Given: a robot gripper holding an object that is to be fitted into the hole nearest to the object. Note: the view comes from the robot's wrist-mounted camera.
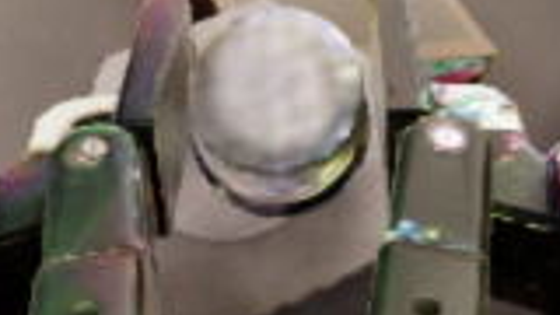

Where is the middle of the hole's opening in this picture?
(233, 147)

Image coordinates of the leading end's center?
(280, 127)

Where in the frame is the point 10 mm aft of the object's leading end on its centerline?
(277, 105)

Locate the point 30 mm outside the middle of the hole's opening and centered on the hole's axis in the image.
(208, 57)

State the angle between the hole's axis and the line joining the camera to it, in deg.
30

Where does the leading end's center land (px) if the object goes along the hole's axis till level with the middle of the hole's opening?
(285, 152)

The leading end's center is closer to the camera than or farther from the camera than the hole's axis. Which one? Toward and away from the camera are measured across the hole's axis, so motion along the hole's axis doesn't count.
closer

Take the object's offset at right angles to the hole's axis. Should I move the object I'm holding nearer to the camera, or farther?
I should move it farther.

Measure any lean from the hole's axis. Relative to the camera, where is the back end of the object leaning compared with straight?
Toward the camera

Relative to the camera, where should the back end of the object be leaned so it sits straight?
Away from the camera

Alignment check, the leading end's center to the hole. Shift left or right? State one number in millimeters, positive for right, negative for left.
-9.3
